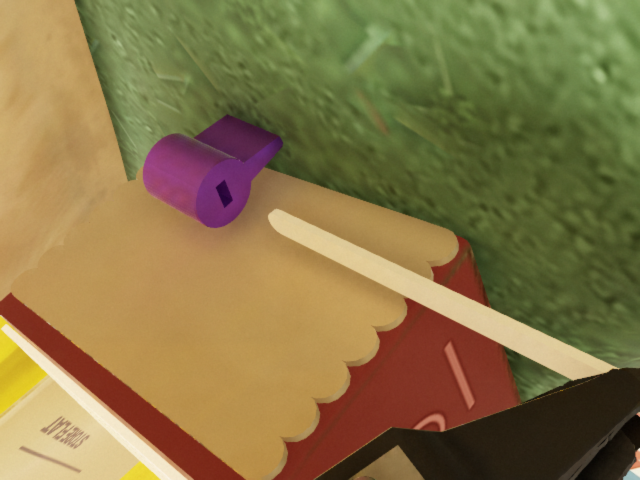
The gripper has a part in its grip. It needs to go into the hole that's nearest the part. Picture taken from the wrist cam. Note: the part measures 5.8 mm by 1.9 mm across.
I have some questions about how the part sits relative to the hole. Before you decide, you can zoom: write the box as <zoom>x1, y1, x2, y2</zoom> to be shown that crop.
<zoom>180, 120, 390, 330</zoom>
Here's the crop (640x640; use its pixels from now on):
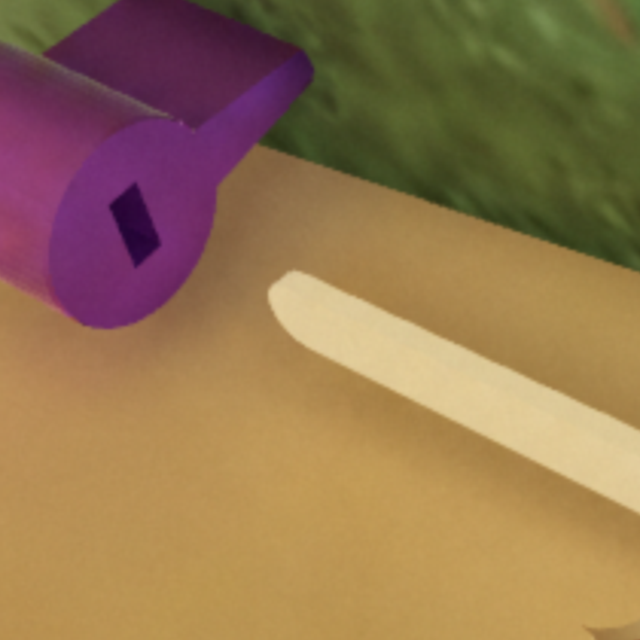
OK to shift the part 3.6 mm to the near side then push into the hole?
No. Tilt the part's tail end 7° to the far side, pivoting on its leading end. Roll it 3° counterclockwise, as seen from its tail end. Then make that move, and guide it straight in.
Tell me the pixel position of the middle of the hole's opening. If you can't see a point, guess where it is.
[135, 225]
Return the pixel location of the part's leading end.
[279, 297]
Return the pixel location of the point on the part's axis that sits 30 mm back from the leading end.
[571, 439]
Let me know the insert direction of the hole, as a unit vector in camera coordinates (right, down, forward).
[-0.74, -0.38, 0.55]
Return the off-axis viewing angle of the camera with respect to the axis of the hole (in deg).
48°
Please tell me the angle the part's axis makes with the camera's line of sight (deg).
46°
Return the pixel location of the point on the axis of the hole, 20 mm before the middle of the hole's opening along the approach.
[321, 320]
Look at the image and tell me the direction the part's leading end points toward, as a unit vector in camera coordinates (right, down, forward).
[-0.69, -0.33, 0.64]
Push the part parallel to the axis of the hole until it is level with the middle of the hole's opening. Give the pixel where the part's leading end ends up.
[163, 238]
